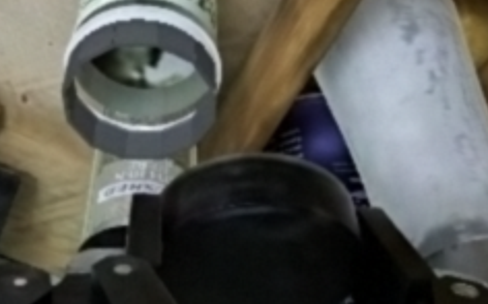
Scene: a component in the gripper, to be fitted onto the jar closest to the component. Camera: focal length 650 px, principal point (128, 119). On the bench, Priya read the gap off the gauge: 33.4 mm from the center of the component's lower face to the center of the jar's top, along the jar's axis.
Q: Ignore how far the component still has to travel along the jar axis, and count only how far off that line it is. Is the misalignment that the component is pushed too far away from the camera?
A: Yes
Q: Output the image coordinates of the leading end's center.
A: (250, 222)
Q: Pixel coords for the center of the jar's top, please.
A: (139, 105)
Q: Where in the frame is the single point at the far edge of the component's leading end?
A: (245, 280)
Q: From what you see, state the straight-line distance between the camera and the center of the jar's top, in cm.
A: 18.8 cm
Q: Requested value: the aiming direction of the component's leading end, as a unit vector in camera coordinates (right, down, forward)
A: [0.06, -0.66, 0.75]
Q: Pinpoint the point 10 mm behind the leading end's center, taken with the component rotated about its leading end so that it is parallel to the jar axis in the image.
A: (253, 253)
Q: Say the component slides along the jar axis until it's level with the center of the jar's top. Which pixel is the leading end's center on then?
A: (242, 134)
